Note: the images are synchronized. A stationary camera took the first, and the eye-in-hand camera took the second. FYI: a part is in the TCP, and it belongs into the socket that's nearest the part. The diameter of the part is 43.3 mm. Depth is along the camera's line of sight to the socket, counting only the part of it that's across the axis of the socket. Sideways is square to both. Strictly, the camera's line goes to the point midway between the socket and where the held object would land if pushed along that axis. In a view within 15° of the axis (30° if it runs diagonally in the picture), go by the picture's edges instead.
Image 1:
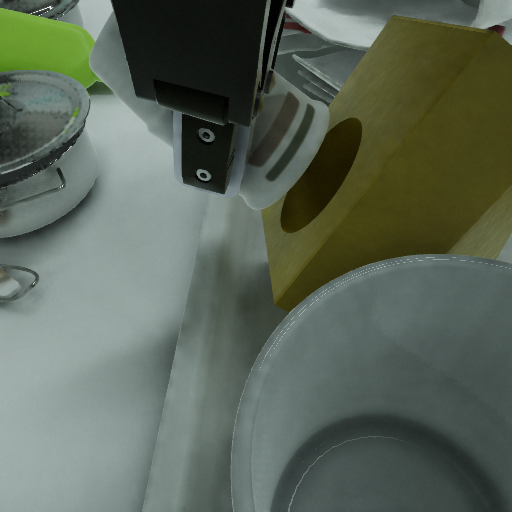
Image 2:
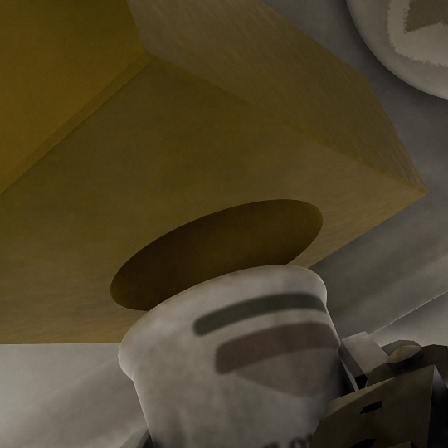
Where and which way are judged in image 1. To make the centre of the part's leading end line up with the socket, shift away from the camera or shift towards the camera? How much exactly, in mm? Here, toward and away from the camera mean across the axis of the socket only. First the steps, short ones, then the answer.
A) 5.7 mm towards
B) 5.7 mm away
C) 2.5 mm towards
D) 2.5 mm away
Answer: Image 1: leading end at (287, 158), socket at (317, 175)
Image 2: leading end at (223, 320), socket at (220, 260)
Let g be the gap along the axis, d the offset away from image 1's camera, and s the offset downward in image 1
s ≈ 0.4 mm
In image 1 it looks 12.2 mm out along the axis: 0.94 g + 0.33 d = 12.2
In image 2 it looks -3.8 mm across the axis (right is positive): -0.72 d + 0.69 s = -3.8
Solving: g = 11.0 mm, d = 5.7 mm
Final answer: A

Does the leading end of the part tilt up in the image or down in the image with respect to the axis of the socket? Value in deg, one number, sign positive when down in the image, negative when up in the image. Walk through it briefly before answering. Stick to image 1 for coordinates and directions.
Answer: Leading end at (287, 158)
50 mm back along its center line: (164, 67)
If it were straight, that would be at (159, 76)
The difference has a component of 10.8 px up in the image
At about 3.27 px/mm, that's 10.8 / 3.27 = 3.3 mm
Its back end leans asin(3.3 / 50) = 4° that way, so its leading end points down in the image
Final answer: 4

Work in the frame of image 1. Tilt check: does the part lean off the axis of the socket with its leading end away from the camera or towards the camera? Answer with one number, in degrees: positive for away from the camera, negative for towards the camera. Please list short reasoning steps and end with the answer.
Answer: If it were straight, the part would be seen about 75° from end-on
It's seen about 71° from end-on
Its back end leans 75 - 71 = 4° towards the camera, so its leading end points away from the camera
Final answer: 4
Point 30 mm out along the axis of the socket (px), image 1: (244, 129)
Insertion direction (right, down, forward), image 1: [0.84, 0.45, 0.31]
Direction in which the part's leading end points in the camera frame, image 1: [0.79, 0.48, 0.37]
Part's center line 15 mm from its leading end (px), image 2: (248, 390)
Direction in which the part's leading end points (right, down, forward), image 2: [-0.36, -0.81, 0.47]
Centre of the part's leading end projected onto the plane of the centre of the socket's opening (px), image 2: (205, 273)
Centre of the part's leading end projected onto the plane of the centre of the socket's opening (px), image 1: (312, 173)

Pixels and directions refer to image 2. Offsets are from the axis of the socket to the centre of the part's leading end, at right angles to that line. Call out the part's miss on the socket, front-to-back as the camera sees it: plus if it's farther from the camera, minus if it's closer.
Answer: +4.3 mm

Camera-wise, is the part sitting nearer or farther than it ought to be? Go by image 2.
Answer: farther
